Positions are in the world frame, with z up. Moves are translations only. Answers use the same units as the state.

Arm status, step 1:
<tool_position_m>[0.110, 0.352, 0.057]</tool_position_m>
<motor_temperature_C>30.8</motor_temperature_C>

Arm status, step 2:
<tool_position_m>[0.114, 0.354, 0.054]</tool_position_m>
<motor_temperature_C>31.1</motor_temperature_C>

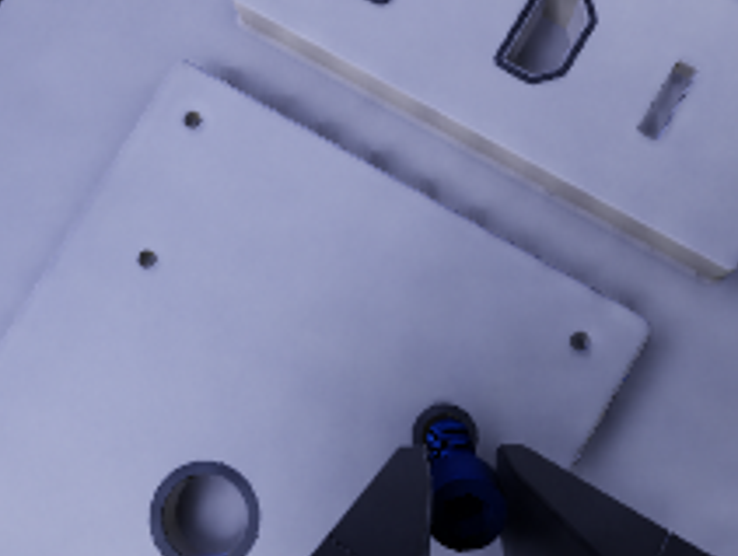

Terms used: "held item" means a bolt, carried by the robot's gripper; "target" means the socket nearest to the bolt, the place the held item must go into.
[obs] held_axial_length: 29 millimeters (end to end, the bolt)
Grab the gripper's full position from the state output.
[0.114, 0.354, 0.054]
